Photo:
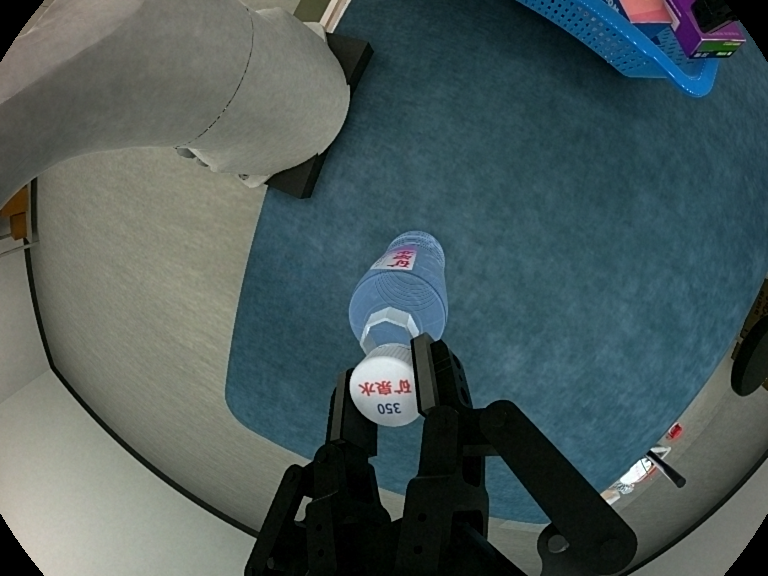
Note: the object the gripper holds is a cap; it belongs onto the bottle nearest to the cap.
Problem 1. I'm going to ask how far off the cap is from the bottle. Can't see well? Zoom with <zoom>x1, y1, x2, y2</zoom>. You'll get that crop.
<zoom>330, 320, 460, 450</zoom>
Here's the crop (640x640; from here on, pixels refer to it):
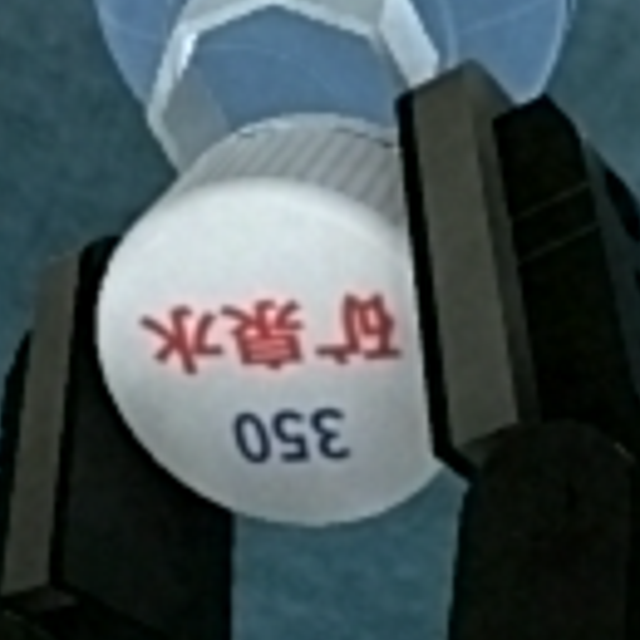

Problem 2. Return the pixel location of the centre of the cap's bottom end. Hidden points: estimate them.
(330, 282)

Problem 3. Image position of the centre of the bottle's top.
(283, 118)

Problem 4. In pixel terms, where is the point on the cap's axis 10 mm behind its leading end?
(298, 330)

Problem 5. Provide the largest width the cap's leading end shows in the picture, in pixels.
359 px

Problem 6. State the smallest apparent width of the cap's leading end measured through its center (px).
312 px

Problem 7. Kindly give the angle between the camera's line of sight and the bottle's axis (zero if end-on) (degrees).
31°

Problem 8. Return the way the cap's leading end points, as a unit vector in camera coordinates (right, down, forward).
[0.31, -0.15, 0.94]

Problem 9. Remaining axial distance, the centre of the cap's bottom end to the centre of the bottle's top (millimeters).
13.5 mm

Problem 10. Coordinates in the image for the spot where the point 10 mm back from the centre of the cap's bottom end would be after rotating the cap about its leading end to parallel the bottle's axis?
(314, 349)

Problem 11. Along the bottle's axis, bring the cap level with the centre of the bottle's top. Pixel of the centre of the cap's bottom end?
(349, 203)

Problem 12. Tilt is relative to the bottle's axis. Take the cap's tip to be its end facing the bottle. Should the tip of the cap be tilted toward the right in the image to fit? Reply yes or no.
no

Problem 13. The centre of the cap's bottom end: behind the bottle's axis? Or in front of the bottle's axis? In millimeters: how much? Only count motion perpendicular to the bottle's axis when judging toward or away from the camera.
Behind, 7.4 mm

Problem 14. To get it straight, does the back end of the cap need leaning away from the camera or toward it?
Away from the camera

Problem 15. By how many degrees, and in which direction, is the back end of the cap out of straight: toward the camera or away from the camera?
8°, toward the camera

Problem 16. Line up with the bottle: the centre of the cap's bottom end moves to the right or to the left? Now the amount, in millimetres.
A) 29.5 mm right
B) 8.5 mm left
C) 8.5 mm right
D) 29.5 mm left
B

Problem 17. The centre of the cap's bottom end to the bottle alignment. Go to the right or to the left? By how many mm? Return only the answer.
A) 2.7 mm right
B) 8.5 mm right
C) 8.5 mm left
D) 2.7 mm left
C
